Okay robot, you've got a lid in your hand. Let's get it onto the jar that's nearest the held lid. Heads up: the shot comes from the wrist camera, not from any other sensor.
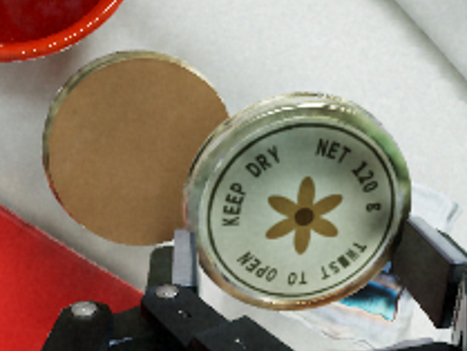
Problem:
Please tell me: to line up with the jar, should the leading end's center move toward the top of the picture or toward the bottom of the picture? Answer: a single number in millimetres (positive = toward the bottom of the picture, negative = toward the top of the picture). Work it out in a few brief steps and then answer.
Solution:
Leading end at (298, 205), jar at (144, 154)
Gap along the axis ≈ 31.6 mm
Pushed straight on, it lands at (264, 185)
Its miss has a component of 37.2 px toward the bottom of the picture
Scale that way ≈ 2.74 px/mm
Offset = 37.2 / 2.74 = 13.6 mm
Final answer: -13.6
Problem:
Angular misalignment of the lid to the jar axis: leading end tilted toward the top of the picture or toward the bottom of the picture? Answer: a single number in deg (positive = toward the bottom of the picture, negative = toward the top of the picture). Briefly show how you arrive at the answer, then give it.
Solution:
Leading end at (298, 205)
10 mm back along its center line: (305, 219)
If it were straight, that would be at (311, 213)
The difference has a component of 6.2 px toward the bottom of the picture
At about 3.22 px/mm, that's 6.2 / 3.22 = 1.9 mm
Its rear end leans asin(1.9 / 10) = 11° that way, so its leading end points toward the top of the picture
Final answer: -11
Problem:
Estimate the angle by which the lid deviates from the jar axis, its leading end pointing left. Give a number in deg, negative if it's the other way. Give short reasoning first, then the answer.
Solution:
Leading end at (298, 205)
10 mm back along its center line: (305, 219)
If it were straight, that would be at (311, 213)
The difference has a component of 5.5 px left
At about 3.03 px/mm, that's 5.5 / 3.03 = 1.8 mm
Its rear end leans asin(1.8 / 10) = 10° that way, so its leading end points right
Final answer: -10
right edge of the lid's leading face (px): (404, 206)
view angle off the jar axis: 11 degrees
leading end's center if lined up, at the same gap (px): (156, 169)
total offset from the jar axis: 46.7 mm
